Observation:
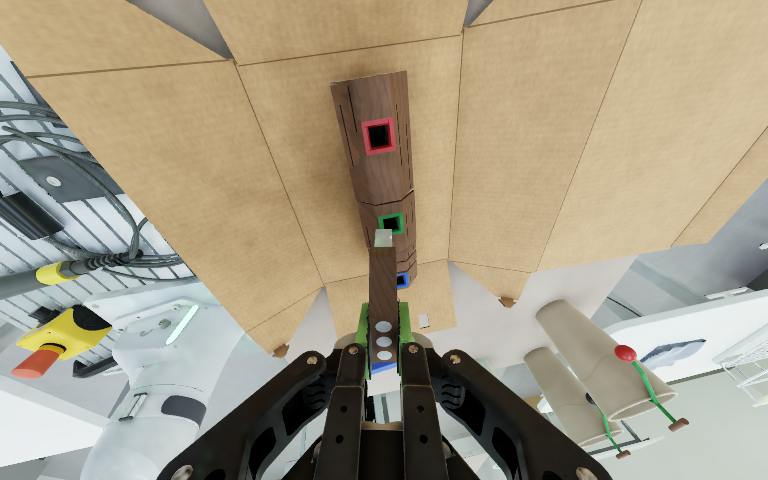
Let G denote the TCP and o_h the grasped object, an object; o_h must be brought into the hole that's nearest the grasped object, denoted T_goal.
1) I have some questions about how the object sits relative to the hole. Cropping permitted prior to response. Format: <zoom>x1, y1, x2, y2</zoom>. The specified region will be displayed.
<zoom>340, 190, 440, 290</zoom>
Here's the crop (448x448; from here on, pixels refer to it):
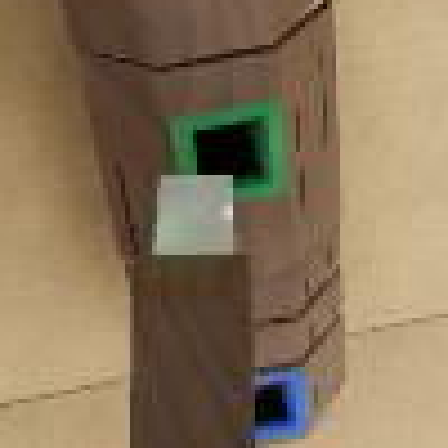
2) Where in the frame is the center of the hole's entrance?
(230, 157)
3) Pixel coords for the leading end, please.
(196, 197)
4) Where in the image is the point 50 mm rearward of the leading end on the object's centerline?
(193, 374)
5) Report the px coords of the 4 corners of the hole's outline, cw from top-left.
(189, 132), (263, 118), (269, 180), (198, 194)
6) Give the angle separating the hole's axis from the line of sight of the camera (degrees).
34°
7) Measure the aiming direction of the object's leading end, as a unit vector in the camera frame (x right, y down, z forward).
[0.01, -0.49, 0.87]
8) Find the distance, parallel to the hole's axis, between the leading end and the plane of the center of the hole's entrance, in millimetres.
15.7 mm
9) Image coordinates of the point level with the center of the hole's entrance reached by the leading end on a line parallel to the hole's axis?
(182, 150)
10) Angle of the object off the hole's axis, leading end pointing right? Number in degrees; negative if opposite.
+8
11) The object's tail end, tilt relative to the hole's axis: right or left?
left
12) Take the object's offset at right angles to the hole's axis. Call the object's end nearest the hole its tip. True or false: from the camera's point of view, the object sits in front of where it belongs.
True
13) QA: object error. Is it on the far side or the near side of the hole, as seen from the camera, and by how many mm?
Near side, 4.8 mm
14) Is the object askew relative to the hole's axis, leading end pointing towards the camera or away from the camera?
away
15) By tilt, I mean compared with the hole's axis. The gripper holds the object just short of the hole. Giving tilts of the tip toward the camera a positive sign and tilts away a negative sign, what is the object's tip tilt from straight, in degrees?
-9°
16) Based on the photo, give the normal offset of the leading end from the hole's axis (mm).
9.5 mm
